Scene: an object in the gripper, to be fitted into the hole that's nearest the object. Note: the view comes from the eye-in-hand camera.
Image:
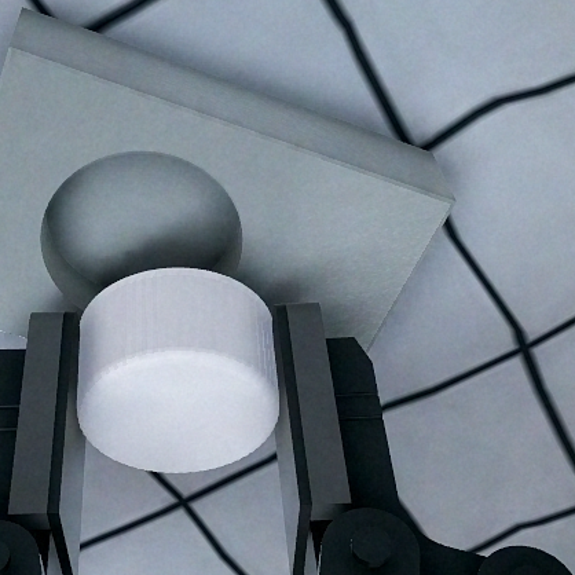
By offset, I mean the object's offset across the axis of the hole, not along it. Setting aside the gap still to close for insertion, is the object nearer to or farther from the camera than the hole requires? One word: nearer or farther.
farther

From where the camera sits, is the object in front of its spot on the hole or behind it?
behind

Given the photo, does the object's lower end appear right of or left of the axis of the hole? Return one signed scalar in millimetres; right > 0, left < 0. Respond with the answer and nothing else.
5

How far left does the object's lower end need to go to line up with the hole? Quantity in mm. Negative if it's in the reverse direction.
5

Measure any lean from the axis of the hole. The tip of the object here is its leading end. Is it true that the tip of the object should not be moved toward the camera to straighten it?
Yes

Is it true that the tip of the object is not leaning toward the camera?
No
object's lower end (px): [176, 335]
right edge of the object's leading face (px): [273, 334]
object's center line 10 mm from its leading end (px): [177, 384]
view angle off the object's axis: 49 degrees
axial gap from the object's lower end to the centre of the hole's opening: 7 mm
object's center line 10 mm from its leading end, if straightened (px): [177, 372]
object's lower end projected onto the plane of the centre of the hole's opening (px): [175, 310]
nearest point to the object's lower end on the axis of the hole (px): [141, 267]
